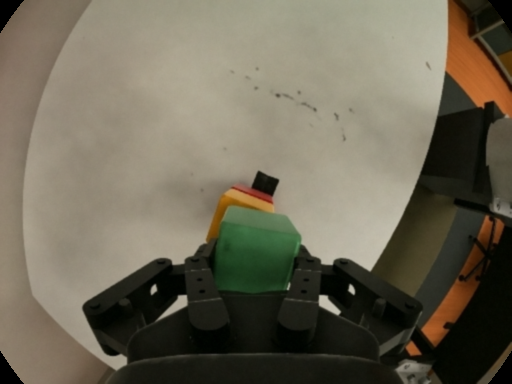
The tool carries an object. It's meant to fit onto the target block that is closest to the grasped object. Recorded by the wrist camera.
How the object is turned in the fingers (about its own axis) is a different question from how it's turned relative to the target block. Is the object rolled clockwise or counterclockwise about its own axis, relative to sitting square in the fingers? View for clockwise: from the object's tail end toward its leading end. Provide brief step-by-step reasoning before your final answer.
Across its leading end, its midline runs from (223, 232) to (281, 242)
Square in the fingers, that would run from (223, 238) to (282, 237)
So it's rolled about 11° clockwise
So: Clockwise
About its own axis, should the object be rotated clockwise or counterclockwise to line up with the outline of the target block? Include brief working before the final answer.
Across its leading end, its midline runs from (223, 232) to (281, 242)
Matched to the target block, that would run from (225, 228) to (279, 247)
So it's rolled about 10° counterclockwise
So: Clockwise
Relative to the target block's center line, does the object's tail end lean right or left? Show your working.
Leading end at (253, 238)
30 mm back along its center line: (253, 254)
If it were straight, that would be at (250, 253)
The difference has a component of 3.8 px right
At about 1.5 px/mm, that's 3.8 / 1.5 = 2.5 mm
Its tail end leans asin(2.5 / 30) = 5° that way, so its leading end points left
So: Right
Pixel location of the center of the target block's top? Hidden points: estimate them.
(238, 230)
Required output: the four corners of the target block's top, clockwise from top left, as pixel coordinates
(221, 194), (275, 215), (254, 263), (204, 243)
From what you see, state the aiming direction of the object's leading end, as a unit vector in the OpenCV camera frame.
[-0.03, -0.15, 0.99]
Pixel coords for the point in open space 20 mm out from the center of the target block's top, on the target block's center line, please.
(234, 239)
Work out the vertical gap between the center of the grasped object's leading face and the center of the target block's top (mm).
7.5 mm
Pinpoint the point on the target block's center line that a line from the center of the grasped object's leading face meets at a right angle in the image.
(237, 233)
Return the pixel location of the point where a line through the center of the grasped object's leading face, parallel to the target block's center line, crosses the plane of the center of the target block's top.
(253, 235)
